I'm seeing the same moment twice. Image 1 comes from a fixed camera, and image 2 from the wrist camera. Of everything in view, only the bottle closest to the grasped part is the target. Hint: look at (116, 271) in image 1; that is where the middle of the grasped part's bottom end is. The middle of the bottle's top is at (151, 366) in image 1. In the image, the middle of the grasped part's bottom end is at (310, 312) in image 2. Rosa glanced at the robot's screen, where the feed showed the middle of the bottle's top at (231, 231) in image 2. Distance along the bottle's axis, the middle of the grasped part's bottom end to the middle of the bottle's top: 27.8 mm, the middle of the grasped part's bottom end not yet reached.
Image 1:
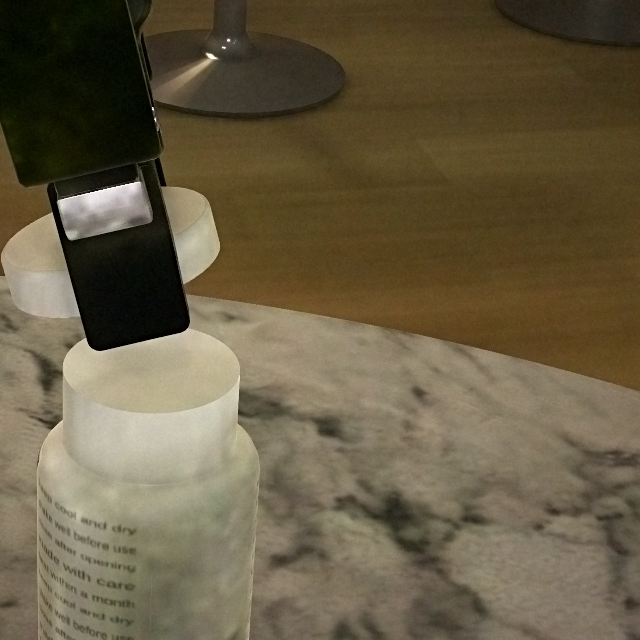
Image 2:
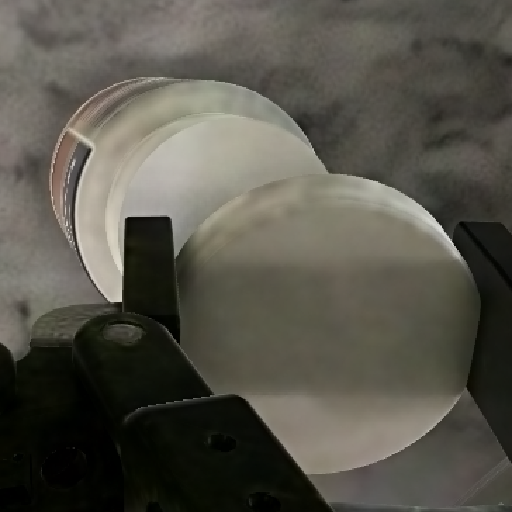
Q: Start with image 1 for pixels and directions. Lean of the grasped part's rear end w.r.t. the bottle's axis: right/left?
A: left
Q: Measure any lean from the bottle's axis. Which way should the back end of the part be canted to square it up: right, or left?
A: It should be canted right.
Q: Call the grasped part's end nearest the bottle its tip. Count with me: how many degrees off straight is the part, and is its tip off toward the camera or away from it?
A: 6 degrees, toward the camera.
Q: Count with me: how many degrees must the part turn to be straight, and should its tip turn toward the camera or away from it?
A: 6 degrees, away from the camera.
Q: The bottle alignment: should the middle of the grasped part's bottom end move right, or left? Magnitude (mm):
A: right, 8 mm
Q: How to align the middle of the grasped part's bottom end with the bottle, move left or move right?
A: right
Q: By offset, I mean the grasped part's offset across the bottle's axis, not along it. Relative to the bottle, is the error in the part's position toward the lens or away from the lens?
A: Toward the lens
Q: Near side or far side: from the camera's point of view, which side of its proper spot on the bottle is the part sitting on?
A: Near side
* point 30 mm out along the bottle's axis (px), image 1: (154, 249)
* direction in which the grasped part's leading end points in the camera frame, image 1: [0.21, 0.89, 0.39]
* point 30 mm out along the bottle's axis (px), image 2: (277, 262)
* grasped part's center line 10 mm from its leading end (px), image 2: (322, 345)
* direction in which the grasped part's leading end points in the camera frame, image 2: [0.01, -0.43, 0.90]
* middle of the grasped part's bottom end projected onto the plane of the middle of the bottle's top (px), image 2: (263, 277)
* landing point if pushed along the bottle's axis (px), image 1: (115, 379)
